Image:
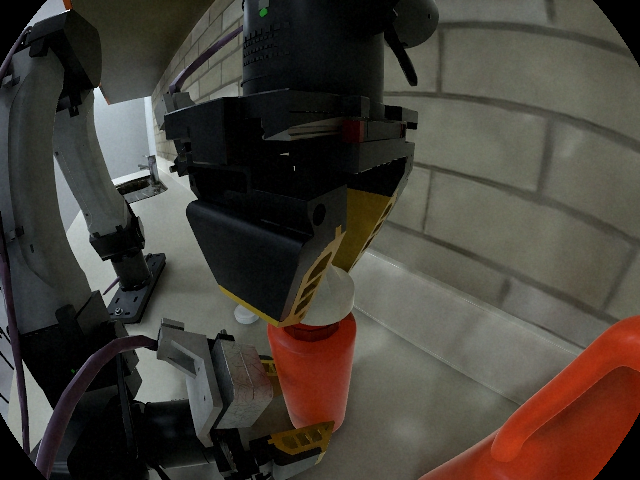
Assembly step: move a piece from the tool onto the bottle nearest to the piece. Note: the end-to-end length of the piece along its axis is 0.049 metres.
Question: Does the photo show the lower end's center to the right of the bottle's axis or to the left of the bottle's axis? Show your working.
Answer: Lower end at (318, 300), bottle at (310, 308)
Gap along the axis ≈ 3.3 mm
Pushed straight on, it lands at (318, 305)
Its miss has a component of 7.7 px to the right
Scale that way ≈ 1.76 px/mm
Offset = 7.7 / 1.76 = 4.4 mm
Final answer: right
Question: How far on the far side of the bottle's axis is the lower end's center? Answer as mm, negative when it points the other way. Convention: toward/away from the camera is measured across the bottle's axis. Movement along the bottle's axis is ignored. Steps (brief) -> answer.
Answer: Lower end at (318, 300), bottle at (310, 308)
Gap along the axis ≈ 3.3 mm
Pushed straight on, it lands at (318, 305)
Its miss has a component of 3.7 px further from the camera
Scale that way ≈ 1.18 px/mm
Offset = 3.7 / 1.18 = 3.1 mm
Final answer: 3.1
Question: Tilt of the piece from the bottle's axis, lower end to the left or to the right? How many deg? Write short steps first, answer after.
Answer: Lower end at (318, 300)
10 mm back along its center line: (317, 287)
If it were straight, that would be at (317, 286)
The difference has a component of 0.2 px to the left
At about 1.84 px/mm, that's 0.2 / 1.84 = 0.1 mm
Its rear end leans asin(0.1 / 10) = 1° that way, so its lower end points to the right
Final answer: right, 1 deg
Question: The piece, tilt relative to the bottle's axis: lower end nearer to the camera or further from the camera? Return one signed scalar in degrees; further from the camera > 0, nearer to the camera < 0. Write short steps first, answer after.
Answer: If it were straight, the piece would be seen about 49° from end-on
It's seen about 47° from end-on
Its rear end leans 49 - 47 = 2° nearer to the camera, so its lower end points further from the camera
Final answer: 2
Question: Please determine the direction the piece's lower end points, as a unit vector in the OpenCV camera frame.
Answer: [0.02, 0.87, 0.48]
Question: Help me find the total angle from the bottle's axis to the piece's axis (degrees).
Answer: 2 deg
